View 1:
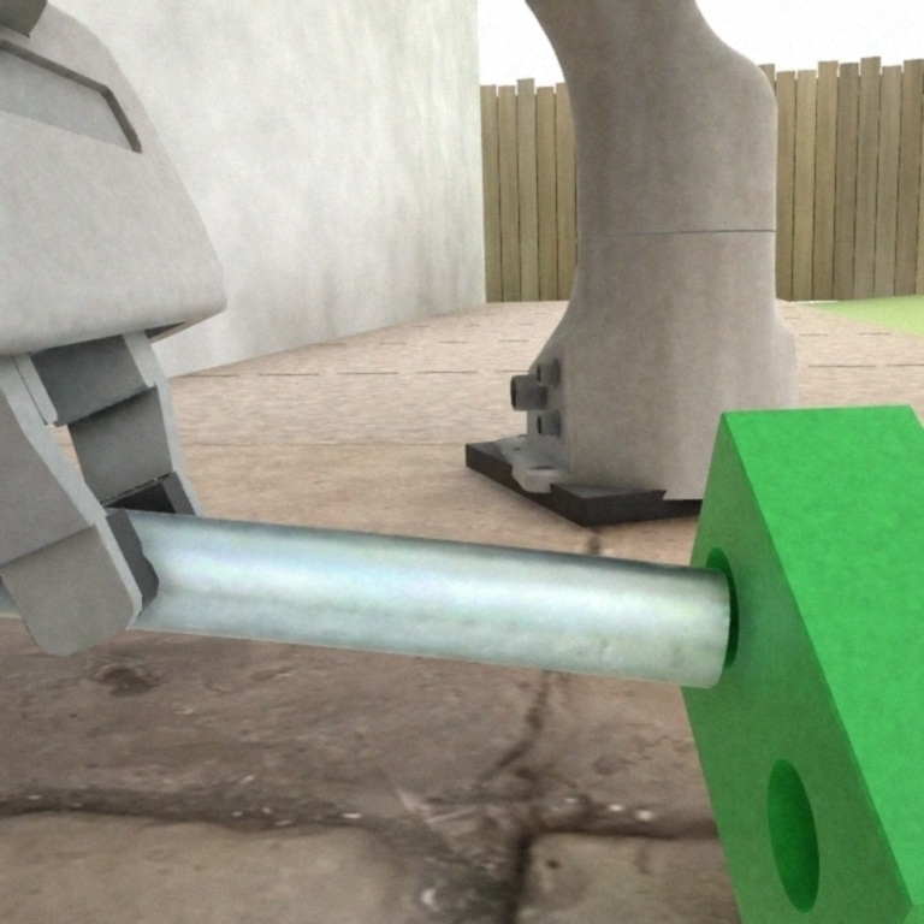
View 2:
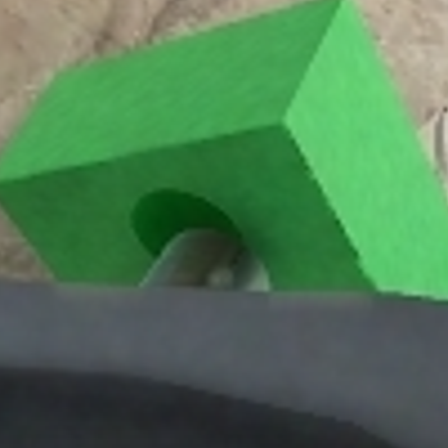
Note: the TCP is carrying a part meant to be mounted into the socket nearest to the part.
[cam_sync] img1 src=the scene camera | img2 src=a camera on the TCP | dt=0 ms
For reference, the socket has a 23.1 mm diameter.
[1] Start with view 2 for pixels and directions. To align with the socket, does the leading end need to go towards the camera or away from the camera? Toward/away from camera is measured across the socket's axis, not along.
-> towards
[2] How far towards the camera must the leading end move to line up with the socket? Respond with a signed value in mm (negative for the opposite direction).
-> 3
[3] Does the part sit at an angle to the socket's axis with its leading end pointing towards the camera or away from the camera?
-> away
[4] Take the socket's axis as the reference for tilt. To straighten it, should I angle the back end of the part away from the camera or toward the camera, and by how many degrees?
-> Away from the camera, 8.0 degrees
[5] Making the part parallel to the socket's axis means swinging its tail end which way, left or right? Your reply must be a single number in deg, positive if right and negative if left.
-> 3.6
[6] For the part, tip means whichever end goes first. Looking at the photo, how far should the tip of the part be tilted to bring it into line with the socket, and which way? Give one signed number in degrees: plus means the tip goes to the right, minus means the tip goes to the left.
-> -3.6°
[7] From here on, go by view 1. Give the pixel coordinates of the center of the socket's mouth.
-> (720,607)
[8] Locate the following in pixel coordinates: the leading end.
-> (717,628)
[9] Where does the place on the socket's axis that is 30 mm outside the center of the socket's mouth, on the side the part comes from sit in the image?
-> (562,615)
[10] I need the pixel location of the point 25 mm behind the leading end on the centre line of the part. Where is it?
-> (580,615)
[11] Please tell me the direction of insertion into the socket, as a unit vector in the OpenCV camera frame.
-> [1.00, -0.04, 0.05]
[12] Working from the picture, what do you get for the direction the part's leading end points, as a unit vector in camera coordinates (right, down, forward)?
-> [1.00, 0.10, -0.01]
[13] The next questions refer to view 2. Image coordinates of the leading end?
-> (216,274)
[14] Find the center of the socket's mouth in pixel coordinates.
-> (187,235)
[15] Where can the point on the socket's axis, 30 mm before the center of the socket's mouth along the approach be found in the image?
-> (124,356)
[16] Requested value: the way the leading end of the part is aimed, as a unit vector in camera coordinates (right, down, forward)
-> [0.44, -0.65, 0.62]
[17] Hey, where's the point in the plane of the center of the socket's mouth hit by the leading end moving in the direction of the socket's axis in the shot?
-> (222,263)
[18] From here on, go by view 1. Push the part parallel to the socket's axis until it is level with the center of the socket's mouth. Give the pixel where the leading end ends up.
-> (734,628)
